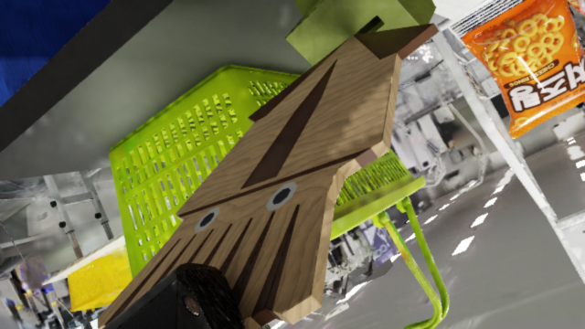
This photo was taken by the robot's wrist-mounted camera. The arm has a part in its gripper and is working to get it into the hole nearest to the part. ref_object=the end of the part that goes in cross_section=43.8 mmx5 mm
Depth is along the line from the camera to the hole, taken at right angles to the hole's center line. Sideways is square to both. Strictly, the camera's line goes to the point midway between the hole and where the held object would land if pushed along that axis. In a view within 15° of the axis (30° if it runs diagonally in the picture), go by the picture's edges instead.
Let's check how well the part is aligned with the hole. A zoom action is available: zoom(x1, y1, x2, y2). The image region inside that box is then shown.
zoom(170, 0, 460, 290)
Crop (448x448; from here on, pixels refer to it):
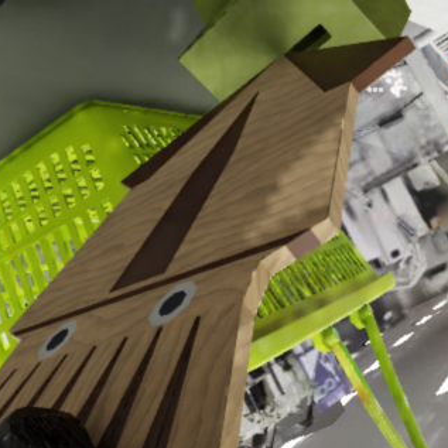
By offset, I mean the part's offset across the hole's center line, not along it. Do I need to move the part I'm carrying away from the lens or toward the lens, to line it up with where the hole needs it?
I need to move it away from the lens.
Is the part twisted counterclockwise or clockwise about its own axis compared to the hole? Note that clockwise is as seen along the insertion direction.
Clockwise
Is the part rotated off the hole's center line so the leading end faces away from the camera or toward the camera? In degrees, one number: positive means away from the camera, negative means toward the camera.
-2
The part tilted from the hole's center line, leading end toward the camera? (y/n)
Yes
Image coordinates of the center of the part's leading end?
[285, 59]
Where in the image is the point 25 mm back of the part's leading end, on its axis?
[264, 94]
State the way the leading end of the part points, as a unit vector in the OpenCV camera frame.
[0.39, -0.66, 0.64]
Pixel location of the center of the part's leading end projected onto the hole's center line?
[282, 68]
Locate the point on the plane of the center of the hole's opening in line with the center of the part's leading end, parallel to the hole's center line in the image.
[287, 56]
